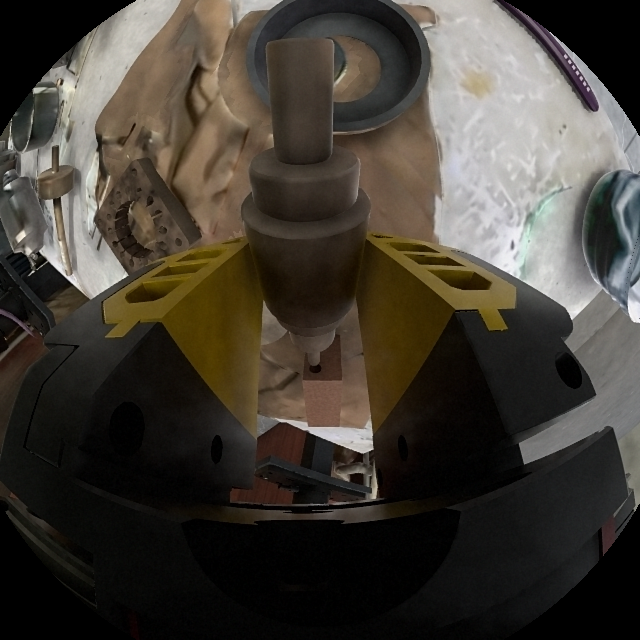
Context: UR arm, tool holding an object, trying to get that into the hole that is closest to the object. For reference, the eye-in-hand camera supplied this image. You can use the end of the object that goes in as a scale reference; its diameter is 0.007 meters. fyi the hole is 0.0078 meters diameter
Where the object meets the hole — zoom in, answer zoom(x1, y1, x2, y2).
zoom(260, 300, 360, 400)
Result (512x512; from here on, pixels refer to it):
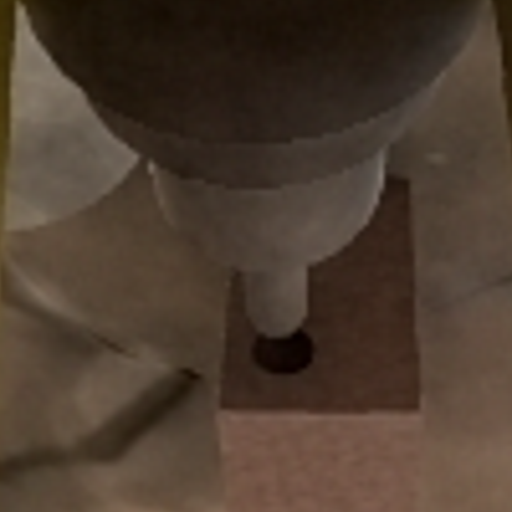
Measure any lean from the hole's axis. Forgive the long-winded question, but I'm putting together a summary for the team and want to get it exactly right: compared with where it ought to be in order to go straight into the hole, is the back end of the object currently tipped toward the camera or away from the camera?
Toward
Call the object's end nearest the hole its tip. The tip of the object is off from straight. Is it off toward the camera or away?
away
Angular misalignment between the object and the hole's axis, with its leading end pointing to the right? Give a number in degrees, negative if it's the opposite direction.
0
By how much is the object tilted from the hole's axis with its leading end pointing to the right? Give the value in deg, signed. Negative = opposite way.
0
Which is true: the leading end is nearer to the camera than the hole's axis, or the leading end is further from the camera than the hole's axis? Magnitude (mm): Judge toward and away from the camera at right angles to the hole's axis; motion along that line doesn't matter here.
further, 1.5 mm
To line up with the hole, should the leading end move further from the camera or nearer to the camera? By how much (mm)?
nearer, 1.5 mm
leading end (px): [277, 311]
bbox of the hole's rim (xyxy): [251, 326, 315, 375]
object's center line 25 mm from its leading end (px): [271, 208]
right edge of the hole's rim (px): [316, 348]
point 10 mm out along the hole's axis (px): [280, 291]
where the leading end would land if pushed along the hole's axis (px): [278, 341]
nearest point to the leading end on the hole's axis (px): [281, 320]
